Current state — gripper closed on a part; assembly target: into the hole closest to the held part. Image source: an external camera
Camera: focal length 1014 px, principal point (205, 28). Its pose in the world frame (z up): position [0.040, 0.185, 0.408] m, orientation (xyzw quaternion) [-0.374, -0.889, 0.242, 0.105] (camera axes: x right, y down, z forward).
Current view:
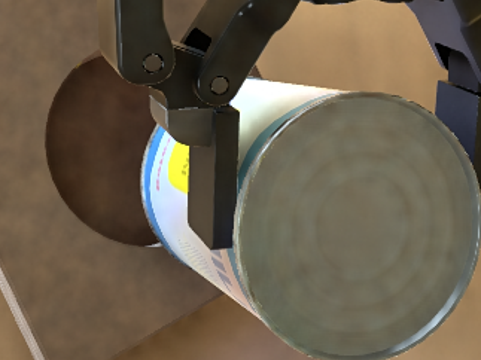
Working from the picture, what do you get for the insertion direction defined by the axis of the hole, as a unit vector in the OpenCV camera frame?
[-0.30, 0.21, 0.93]

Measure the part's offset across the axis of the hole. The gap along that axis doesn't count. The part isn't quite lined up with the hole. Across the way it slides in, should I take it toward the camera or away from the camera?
toward

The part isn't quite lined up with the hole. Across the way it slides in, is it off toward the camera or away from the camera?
away

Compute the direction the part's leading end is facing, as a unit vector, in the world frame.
[-0.13, -0.55, -0.82]

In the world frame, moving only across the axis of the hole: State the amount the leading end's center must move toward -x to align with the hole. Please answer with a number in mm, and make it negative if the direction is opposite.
-14.2

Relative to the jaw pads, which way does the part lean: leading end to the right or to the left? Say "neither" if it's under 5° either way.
neither

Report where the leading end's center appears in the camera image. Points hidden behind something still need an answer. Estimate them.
(238, 177)

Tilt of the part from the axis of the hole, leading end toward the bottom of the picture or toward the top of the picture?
up

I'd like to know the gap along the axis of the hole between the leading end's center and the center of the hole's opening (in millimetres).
7.9 mm

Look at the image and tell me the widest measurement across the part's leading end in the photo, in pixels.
204 px

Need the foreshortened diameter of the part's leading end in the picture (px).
188 px

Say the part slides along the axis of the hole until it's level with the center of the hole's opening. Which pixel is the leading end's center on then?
(231, 178)

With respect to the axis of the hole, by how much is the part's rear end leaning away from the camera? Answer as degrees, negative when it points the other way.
-3

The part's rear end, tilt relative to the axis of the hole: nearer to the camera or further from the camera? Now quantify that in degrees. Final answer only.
nearer, 3°

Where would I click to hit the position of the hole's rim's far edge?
(242, 112)

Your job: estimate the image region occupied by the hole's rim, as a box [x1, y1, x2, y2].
[45, 38, 247, 246]

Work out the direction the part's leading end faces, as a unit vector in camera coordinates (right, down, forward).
[-0.31, 0.00, 0.95]

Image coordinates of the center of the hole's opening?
(149, 140)
